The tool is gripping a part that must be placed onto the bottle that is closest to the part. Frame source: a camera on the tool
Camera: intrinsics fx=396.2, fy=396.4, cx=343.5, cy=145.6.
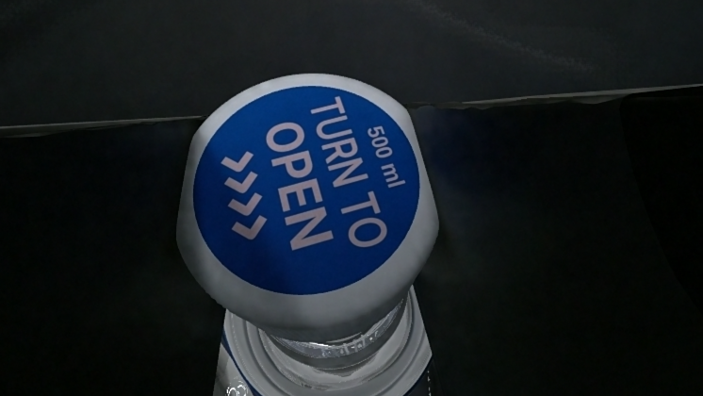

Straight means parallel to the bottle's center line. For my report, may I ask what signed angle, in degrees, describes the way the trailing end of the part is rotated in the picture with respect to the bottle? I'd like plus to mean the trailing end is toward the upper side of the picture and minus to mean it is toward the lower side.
+3.5°
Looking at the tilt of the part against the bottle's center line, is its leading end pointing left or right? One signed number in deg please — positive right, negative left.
0.7
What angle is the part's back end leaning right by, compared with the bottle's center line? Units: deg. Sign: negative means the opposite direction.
-0.7
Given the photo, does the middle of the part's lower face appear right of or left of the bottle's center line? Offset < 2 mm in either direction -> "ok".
ok
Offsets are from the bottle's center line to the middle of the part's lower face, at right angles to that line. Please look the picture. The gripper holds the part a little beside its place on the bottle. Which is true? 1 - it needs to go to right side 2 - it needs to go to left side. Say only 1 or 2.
1
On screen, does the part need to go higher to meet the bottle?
No
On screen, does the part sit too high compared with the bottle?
Yes
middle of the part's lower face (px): (317, 223)
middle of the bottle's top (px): (327, 265)
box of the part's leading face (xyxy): [209, 131, 424, 342]
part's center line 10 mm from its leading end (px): (311, 198)
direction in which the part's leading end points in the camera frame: [0.01, 0.48, 0.88]
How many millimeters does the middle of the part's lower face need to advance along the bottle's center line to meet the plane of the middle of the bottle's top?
Unclear from nearly end-on: about 2 to 13 mm. A side view would settle it.
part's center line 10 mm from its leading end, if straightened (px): (312, 202)
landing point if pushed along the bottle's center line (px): (320, 238)
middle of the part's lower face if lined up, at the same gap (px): (324, 253)
